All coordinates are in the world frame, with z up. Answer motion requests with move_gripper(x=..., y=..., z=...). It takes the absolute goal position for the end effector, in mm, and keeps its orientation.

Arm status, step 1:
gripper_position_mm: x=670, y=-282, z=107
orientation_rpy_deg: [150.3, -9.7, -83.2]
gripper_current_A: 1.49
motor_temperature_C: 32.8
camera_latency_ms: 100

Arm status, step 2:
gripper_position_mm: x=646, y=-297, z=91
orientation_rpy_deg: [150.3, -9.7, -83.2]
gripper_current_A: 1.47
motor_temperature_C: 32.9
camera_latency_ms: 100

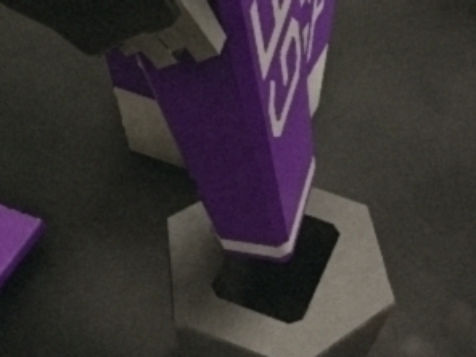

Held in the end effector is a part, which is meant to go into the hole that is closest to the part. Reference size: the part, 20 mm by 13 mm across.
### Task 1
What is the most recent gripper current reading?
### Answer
1.47 A

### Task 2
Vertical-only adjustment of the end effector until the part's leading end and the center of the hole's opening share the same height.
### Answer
move_gripper(x=646, y=-297, z=86)

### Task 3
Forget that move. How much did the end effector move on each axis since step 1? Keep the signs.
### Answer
x=-24, y=-15, z=-16

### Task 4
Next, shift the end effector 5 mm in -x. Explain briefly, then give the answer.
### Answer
Now at x=646, y=-297, z=91
Move by x=-5, y=0, z=0
x: 646 - 5 = 641
y: -297 + 0 = -297
z: 91 + 0 = 91
=> move_gripper(x=641, y=-297, z=91)
